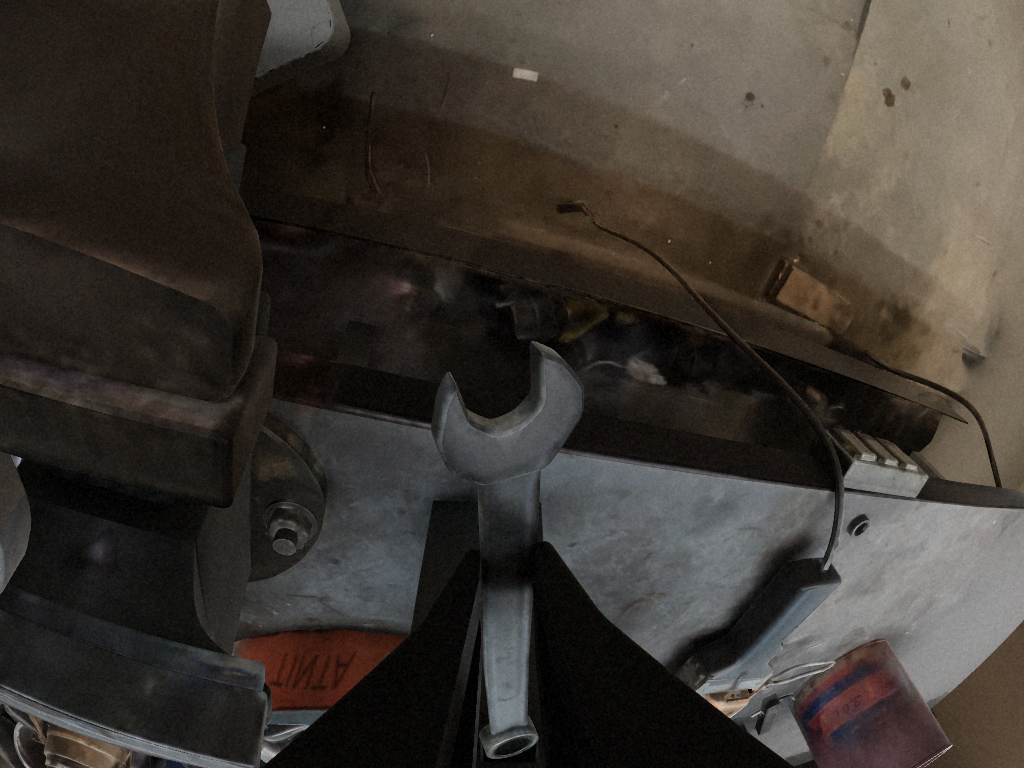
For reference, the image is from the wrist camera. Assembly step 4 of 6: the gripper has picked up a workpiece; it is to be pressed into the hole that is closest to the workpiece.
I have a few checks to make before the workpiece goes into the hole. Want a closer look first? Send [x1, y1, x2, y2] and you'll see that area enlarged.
[460, 638, 590, 768]
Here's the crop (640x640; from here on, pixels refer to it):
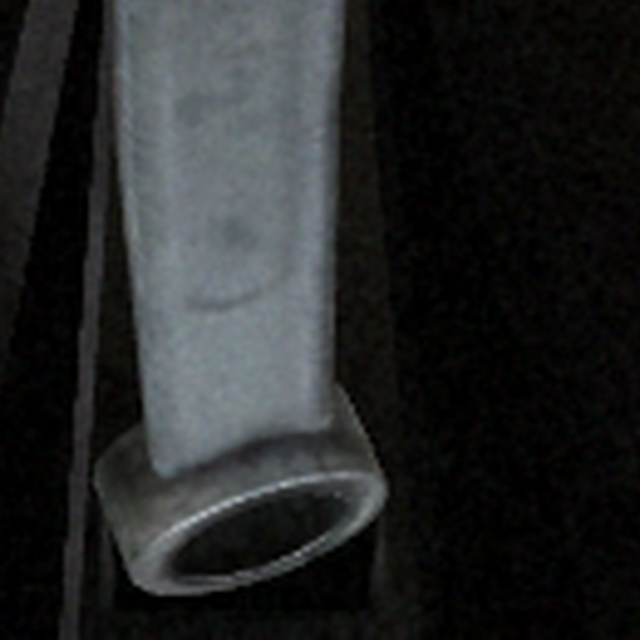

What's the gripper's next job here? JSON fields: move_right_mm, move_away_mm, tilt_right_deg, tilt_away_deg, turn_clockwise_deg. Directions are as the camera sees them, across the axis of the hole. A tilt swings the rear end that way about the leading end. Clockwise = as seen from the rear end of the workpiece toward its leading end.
{"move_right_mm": 0.3, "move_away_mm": 0.1, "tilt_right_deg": 0, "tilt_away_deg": 0, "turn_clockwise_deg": 21}
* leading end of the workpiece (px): (239, 532)
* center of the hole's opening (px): (243, 547)
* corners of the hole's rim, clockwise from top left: (103, 481), (384, 484), (386, 610), (97, 607)
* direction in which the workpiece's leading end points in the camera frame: [-0.01, 0.87, 0.50]
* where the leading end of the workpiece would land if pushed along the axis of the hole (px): (239, 548)
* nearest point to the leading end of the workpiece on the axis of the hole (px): (243, 531)
